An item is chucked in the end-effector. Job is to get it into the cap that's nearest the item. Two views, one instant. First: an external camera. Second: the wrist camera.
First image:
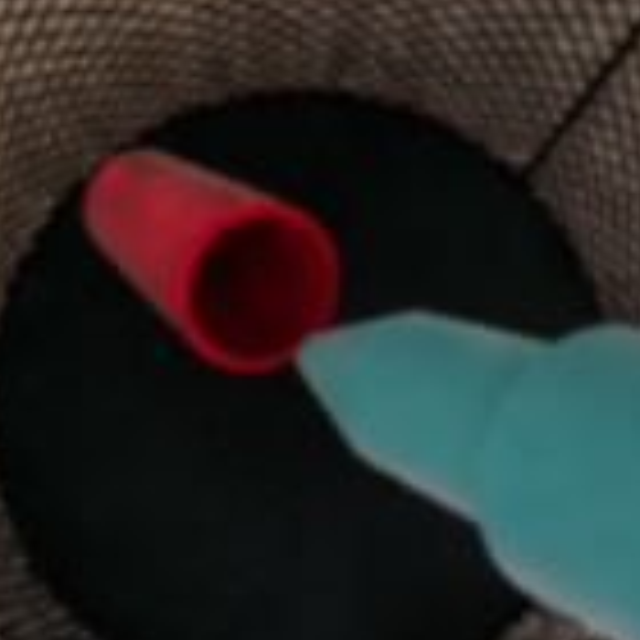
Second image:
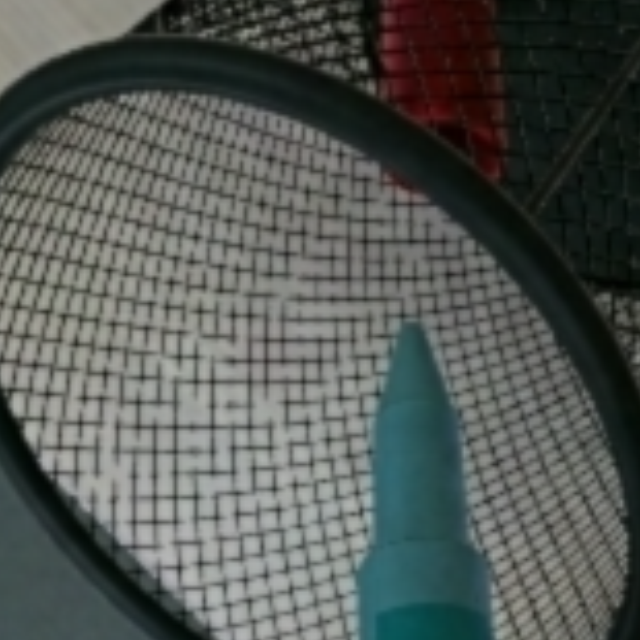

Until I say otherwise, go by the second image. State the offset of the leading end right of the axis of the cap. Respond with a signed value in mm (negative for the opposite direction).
-5

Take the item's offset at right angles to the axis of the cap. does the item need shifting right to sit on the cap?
yes

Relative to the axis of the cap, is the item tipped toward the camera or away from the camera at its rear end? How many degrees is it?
toward, 7°
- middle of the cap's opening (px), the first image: (260,289)
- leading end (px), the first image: (312,354)
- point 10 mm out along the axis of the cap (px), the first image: (300,316)
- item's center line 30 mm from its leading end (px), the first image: (538,443)
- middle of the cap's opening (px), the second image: (443,162)
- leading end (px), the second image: (411,327)
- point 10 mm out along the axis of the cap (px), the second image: (445,230)
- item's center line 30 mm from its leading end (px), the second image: (421,532)
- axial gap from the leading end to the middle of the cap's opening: 24 mm
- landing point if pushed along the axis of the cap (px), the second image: (407,165)
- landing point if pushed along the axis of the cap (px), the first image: (214,281)

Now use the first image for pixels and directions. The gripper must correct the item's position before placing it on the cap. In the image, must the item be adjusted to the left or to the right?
To the right

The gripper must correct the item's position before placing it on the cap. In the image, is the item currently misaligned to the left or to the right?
To the left

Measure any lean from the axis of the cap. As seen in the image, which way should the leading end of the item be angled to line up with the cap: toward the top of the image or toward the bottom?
top

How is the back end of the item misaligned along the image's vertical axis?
Tilted up
